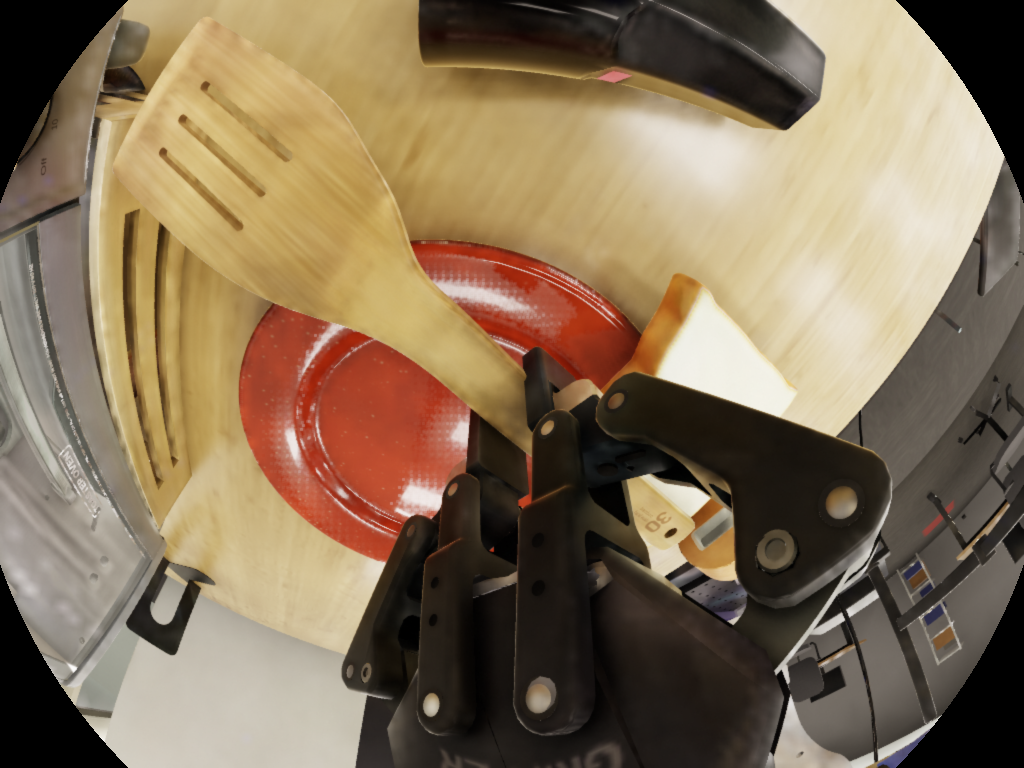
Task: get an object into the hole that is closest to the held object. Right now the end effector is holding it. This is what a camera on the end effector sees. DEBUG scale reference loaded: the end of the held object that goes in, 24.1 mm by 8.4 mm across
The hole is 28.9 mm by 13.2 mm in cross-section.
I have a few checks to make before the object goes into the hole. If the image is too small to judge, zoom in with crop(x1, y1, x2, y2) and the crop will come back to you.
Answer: crop(570, 420, 750, 600)
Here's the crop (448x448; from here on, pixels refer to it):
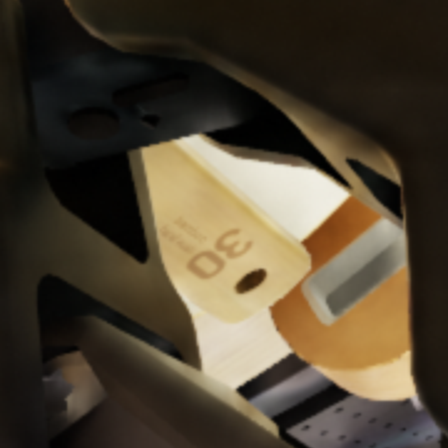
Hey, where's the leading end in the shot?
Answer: [271, 289]
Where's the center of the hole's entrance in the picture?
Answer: [364, 264]
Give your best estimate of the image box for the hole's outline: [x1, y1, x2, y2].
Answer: [305, 208, 425, 321]
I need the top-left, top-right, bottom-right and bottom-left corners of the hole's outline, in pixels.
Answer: [305, 283], [397, 208], [425, 244], [330, 321]
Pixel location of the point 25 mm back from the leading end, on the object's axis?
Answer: [227, 253]
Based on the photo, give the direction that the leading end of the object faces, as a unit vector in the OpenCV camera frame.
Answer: [0.68, 0.59, 0.44]
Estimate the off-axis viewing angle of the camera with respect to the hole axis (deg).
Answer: 28
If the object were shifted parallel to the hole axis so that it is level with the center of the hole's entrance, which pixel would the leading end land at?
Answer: [304, 316]
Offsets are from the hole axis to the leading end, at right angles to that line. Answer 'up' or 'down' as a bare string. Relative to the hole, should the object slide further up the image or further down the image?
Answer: up
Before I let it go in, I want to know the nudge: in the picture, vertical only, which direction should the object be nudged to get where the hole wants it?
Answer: Up
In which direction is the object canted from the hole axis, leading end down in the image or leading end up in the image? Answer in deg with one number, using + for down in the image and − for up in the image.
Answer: -1
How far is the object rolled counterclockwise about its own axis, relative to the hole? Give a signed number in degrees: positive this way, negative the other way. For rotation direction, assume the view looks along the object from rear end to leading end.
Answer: 0
